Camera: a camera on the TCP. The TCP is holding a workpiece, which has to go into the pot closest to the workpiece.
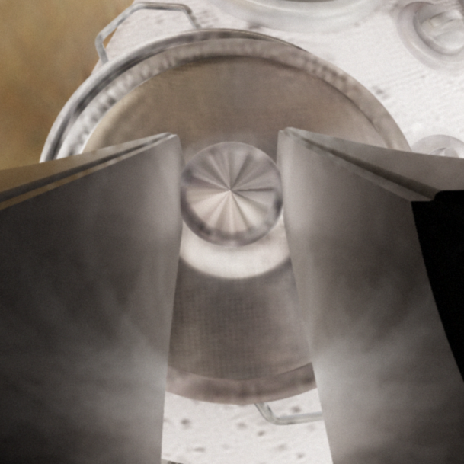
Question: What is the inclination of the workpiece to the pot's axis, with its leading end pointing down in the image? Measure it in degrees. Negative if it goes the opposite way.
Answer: -1.0

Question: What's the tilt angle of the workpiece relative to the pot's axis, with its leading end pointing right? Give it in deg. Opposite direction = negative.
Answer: 3.5

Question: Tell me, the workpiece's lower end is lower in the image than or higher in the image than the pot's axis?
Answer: lower

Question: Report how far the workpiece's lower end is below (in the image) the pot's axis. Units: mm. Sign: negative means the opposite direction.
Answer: 8

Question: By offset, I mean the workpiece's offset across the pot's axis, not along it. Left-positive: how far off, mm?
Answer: -4 mm

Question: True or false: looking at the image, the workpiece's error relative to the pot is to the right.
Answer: True

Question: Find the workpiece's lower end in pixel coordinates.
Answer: (233, 206)

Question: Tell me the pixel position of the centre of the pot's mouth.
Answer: (217, 181)

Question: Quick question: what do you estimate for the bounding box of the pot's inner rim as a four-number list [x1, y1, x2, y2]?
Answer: [40, 31, 395, 372]

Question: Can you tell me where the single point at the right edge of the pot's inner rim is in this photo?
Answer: (395, 180)

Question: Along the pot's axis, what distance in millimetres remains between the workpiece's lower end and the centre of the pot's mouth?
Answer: Hard to tell when looking along the axis: roughly 3 to 14 mm. A look from the side would help.

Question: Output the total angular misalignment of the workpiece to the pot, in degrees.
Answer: 3.6 degrees

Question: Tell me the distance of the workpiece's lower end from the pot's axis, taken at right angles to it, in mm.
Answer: 9 mm
